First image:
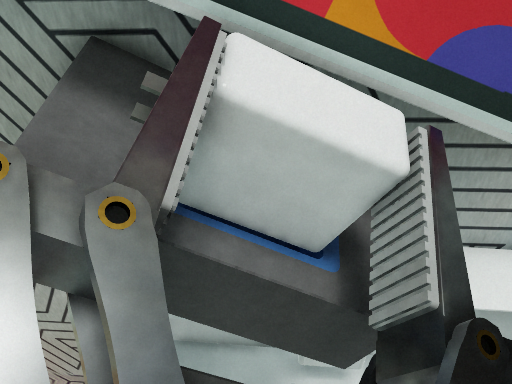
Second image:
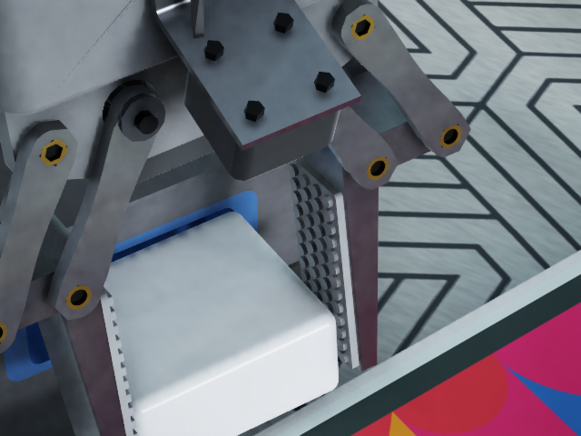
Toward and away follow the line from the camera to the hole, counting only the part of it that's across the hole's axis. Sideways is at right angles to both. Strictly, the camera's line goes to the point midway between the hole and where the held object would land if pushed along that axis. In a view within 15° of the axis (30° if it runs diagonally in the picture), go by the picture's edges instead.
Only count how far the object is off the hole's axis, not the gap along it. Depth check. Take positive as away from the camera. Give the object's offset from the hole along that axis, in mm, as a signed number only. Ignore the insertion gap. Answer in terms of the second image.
-1.6
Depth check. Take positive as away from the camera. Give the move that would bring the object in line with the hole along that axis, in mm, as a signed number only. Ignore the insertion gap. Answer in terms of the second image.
+1.6
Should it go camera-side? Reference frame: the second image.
No.
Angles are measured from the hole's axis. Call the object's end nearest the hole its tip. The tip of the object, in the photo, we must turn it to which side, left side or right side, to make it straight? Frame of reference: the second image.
right
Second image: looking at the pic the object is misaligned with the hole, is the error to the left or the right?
to the right
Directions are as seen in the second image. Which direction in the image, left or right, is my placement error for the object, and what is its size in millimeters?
Right, 2.4 mm
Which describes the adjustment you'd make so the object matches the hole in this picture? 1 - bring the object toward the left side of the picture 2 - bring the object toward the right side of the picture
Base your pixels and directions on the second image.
1
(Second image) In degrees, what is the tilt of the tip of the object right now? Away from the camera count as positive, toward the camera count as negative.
+5°
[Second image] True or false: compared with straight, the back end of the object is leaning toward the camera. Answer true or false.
true
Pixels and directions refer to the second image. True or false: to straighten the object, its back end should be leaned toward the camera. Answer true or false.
false
